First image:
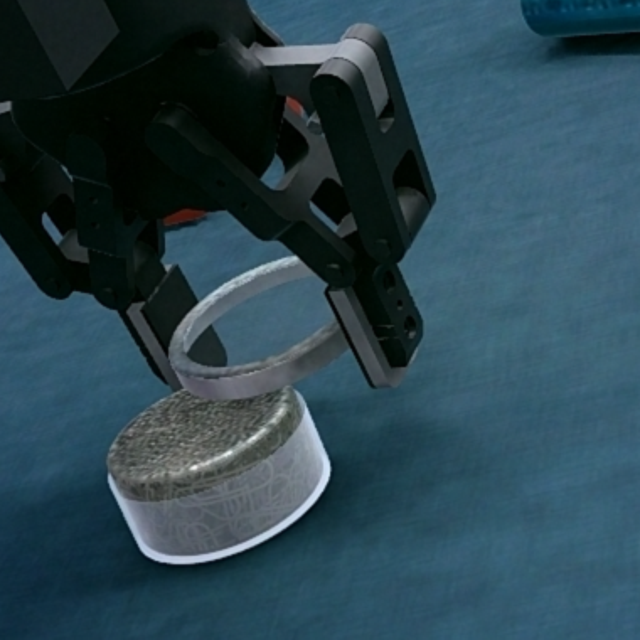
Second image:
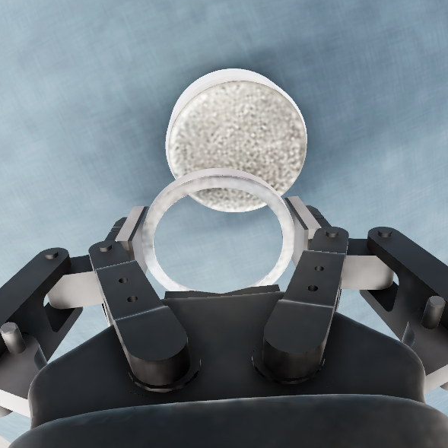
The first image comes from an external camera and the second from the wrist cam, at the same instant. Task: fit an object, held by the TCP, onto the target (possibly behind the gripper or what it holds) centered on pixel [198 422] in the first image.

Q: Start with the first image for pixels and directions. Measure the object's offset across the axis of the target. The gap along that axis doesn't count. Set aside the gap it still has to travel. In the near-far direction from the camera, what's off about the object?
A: It's too far from the camera.
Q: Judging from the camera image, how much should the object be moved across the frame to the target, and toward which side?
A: 30.5 mm toward the left
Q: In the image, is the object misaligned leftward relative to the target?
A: No
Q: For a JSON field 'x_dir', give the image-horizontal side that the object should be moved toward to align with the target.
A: left
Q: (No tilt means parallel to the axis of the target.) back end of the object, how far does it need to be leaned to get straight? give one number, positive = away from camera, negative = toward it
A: +4°
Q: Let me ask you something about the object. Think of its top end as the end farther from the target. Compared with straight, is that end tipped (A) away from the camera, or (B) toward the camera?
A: B
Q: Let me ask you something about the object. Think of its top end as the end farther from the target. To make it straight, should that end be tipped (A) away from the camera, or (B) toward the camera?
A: A
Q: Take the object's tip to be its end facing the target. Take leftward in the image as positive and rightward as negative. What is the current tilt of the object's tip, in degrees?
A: -3°
